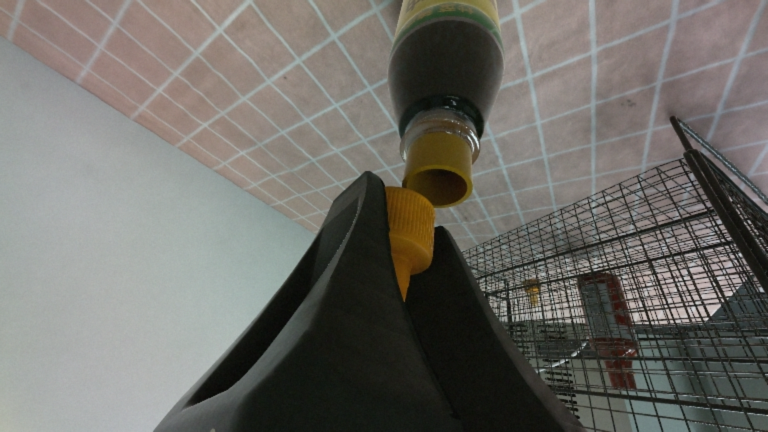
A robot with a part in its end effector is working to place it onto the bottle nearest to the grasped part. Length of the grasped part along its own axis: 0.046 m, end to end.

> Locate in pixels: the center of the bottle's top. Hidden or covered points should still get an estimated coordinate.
(436, 188)
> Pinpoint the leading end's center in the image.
(394, 213)
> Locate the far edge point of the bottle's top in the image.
(432, 208)
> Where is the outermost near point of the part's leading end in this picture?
(394, 185)
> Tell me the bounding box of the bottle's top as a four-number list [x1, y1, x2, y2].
[401, 165, 472, 208]
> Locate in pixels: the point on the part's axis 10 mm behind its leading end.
(391, 235)
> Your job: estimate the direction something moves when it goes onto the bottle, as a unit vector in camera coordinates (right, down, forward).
[0.14, -0.85, 0.51]
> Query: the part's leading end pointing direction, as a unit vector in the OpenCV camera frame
[0.13, -0.79, 0.60]
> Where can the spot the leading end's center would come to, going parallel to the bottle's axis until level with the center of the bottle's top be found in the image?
(396, 199)
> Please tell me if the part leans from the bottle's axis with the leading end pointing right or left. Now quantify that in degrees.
1° left
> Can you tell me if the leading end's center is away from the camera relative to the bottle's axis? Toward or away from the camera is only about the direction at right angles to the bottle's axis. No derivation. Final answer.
Yes
